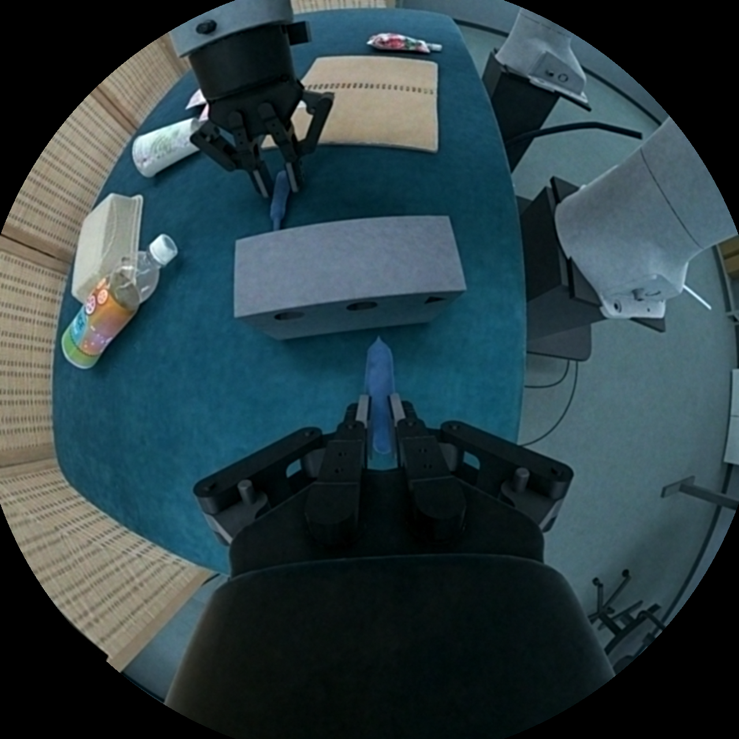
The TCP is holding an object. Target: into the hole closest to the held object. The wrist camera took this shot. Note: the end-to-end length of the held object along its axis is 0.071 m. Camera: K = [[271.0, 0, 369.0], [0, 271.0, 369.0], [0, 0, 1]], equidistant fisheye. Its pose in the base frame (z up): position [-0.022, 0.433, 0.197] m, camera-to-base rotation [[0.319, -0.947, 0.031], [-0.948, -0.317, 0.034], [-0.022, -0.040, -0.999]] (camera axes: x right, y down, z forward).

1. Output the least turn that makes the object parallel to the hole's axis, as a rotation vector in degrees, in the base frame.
[-3, 6, 6]
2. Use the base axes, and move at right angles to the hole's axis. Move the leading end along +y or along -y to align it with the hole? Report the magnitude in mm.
6.5 mm +y
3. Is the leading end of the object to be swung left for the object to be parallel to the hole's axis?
yes
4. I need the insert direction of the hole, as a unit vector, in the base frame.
[0.90, 0.43, 0.00]
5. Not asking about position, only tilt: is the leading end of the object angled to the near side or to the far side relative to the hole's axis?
near side
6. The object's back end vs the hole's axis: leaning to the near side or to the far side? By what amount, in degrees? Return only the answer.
7° to the far side
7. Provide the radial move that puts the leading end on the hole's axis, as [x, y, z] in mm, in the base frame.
[-3.1, 6.5, 0.3]
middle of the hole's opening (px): [362, 306]
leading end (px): [378, 335]
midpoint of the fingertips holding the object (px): [380, 414]
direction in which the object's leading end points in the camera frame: [-0.02, -1.00, -0.08]
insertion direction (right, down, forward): [-0.12, -0.99, 0.04]
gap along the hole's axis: 18.3 mm
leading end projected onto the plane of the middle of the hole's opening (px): [374, 304]
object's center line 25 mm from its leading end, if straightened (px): [384, 378]
